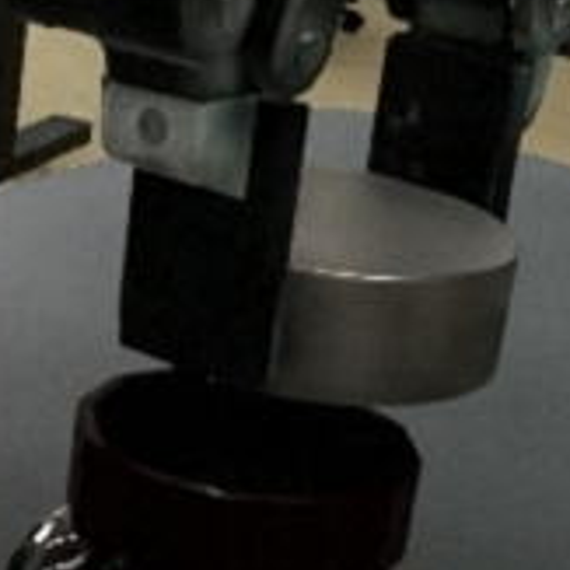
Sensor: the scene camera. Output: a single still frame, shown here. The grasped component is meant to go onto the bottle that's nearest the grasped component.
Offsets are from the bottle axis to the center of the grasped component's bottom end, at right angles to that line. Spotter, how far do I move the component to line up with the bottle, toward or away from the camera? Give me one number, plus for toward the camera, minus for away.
+13 mm
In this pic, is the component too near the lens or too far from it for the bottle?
Too far
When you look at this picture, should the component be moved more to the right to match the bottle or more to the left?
left
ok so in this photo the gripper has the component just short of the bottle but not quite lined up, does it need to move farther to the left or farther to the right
farther to the left
